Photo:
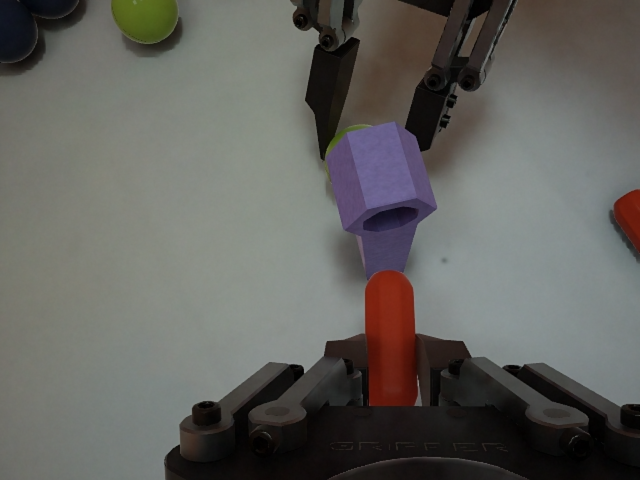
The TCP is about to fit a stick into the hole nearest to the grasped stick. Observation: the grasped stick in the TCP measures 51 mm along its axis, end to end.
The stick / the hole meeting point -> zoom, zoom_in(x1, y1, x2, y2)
zoom_in(230, 150, 560, 480)
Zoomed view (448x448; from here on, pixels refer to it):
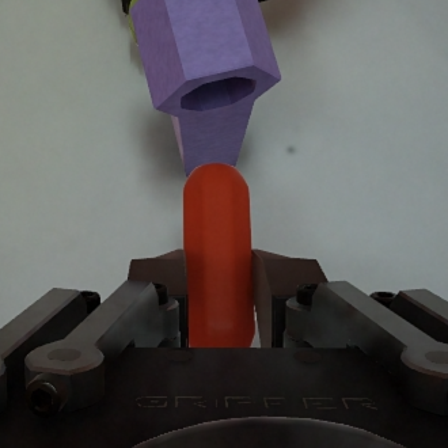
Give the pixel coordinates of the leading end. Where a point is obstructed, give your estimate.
(215,171)
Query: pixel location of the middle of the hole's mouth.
(218,94)
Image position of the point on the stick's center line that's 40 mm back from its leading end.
(218,316)
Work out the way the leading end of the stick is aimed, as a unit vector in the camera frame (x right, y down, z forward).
[0.02, -0.90, 0.44]
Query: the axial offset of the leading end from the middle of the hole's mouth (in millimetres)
16.7 mm
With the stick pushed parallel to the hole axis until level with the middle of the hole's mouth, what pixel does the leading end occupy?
(200,115)
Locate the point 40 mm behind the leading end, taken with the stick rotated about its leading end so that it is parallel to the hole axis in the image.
(253,316)
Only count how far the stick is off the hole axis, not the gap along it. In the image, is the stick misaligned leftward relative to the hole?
Yes
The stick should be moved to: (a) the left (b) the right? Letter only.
b
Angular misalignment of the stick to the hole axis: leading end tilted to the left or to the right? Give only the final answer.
right
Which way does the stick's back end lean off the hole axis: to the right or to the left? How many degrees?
left, 12.2°
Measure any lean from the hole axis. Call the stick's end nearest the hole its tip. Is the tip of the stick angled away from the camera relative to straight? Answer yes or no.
yes
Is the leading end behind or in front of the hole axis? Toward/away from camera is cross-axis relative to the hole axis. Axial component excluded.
behind
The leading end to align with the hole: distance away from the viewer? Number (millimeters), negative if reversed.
-12.8
